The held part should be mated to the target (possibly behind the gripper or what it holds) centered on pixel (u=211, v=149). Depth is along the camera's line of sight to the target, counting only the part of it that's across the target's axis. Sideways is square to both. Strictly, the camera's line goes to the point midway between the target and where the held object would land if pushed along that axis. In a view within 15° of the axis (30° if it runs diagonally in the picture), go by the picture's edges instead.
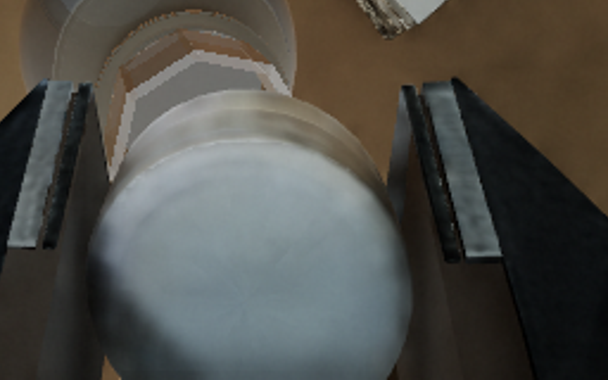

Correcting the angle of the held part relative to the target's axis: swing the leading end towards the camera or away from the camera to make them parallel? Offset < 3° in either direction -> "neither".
towards

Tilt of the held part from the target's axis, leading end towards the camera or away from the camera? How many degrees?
away, 7°

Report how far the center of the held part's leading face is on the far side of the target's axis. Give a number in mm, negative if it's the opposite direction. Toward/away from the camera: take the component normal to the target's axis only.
4.7

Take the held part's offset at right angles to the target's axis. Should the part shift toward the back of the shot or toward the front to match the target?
Toward the front

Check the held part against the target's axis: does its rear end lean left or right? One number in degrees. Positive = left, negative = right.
12

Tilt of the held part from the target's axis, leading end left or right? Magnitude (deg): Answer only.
right, 12°

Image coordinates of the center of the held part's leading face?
(247, 223)

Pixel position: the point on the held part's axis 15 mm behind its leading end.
(245, 285)

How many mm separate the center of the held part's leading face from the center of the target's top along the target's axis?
13.0 mm

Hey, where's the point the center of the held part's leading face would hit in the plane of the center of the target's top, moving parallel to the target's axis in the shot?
(224, 181)
